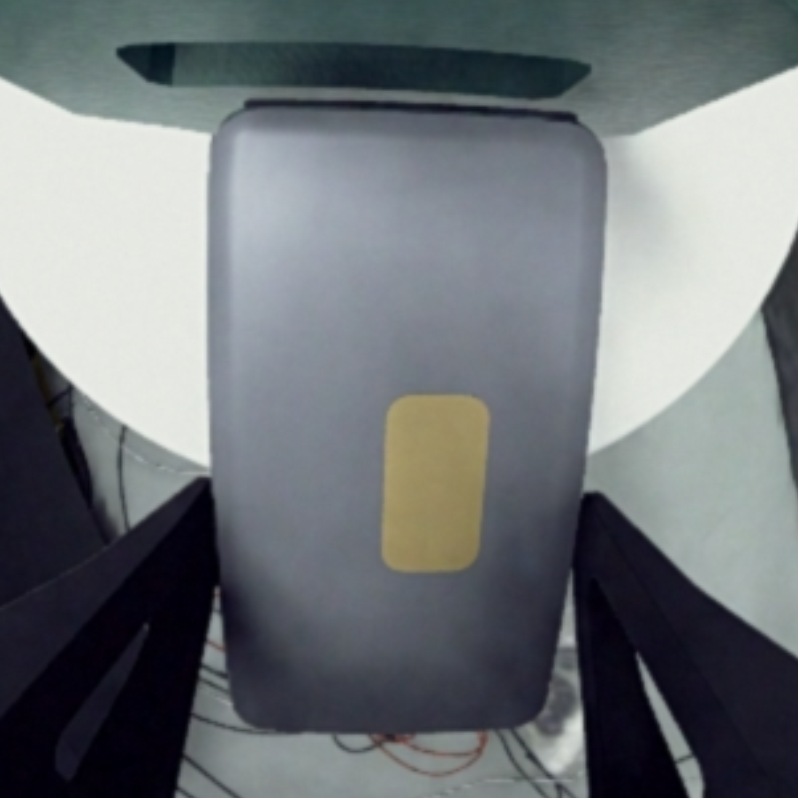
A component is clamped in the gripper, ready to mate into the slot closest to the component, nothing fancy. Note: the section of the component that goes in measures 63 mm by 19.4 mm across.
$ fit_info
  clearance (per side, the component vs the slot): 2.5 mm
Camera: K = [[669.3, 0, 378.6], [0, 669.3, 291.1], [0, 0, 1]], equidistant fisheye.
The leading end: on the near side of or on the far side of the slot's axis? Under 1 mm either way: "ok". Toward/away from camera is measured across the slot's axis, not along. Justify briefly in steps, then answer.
Leading end at (410, 108), slot at (352, 68)
Gap along the axis ≈ 3.5 mm
Pushed straight in, it lands at (411, 87)
Its miss has a component of 16.7 px to the far side
Scale that way ≈ 1.67 px/mm
Offset = 16.7 / 1.67 = 10.0 mm
So: Far side
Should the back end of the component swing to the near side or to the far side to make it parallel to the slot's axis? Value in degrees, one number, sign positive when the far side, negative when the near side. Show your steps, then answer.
Leading end at (410, 108)
50 mm back along its center line: (401, 410)
If it were straight, that would be at (399, 416)
The difference has a component of 4.9 px to the far side
At about 1.41 px/mm, that's 4.9 / 1.41 = 3.5 mm
Its back end leans asin(3.5 / 50) = 4° that way, so its leading end points to the near side
So: -4
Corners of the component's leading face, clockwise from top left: (237, 97), (584, 112), (556, 123), (253, 111)
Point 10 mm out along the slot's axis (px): (349, 134)
